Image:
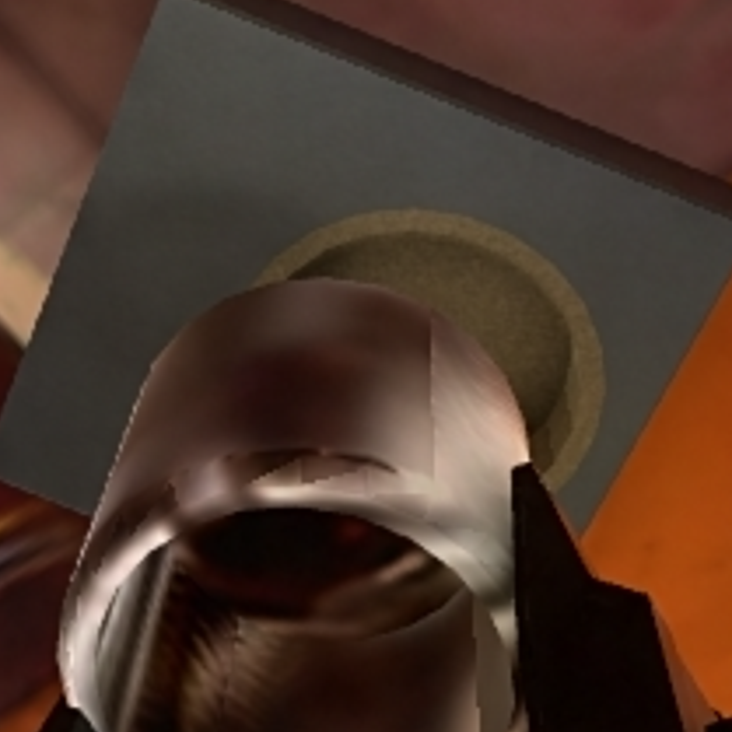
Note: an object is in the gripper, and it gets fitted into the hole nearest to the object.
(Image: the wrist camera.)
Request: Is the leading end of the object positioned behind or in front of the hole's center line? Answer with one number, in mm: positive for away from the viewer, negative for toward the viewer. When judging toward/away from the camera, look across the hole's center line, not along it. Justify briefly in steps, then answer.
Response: Leading end at [327, 458], hole at [410, 384]
Gap along the axis ≈ 44.4 mm
Pushed straight in, it lands at [342, 314]
Its miss has a component of 65.8 px toward the viewer
Scale that way ≈ 5.54 px/mm
Offset = 65.8 / 5.54 = 11.9 mm
So: -11.9
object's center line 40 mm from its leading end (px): [302, 651]
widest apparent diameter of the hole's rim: 337 px
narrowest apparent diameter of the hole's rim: 295 px
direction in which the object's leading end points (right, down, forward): [0.12, -0.33, 0.93]
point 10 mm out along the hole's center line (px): [410, 415]
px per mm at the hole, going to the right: 6.2
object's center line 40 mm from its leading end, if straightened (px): [306, 651]
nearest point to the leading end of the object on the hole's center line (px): [409, 541]
